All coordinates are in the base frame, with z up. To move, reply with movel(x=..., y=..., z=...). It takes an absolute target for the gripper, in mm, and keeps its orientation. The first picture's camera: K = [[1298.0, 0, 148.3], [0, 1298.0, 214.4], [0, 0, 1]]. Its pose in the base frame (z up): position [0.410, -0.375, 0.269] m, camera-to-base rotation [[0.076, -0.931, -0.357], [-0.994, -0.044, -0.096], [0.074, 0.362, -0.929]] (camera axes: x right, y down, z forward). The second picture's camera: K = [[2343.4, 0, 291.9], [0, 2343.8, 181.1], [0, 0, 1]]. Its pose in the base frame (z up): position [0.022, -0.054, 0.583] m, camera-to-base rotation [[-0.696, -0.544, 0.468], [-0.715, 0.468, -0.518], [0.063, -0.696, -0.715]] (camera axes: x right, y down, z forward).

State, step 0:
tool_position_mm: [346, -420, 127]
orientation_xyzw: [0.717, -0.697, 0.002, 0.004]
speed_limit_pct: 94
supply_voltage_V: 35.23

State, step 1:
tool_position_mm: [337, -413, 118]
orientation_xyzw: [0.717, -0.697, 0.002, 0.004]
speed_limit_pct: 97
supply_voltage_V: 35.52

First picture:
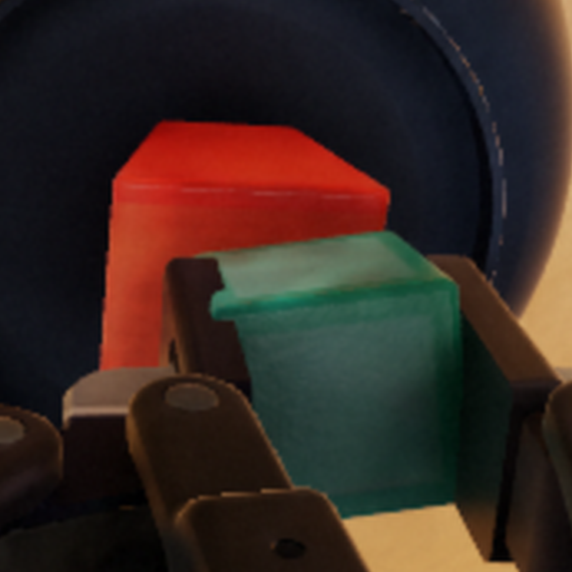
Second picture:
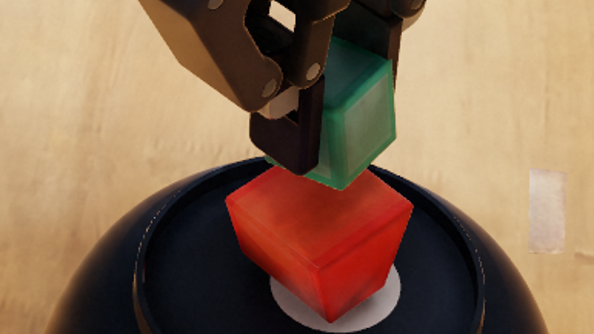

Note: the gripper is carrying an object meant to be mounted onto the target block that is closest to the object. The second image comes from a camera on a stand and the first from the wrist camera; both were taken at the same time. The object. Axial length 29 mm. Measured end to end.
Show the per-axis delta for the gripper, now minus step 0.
[-9, 7, -9]
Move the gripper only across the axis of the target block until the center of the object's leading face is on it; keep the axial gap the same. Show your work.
Now at [337, -413, 118]
Move by [-3, 6, 0]
x: 337 - 3 = 334
y: -413 + 6 = -407
z: 118 + 0 = 118
=> movel(x=334, y=-407, z=118)
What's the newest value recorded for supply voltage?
35.52 V
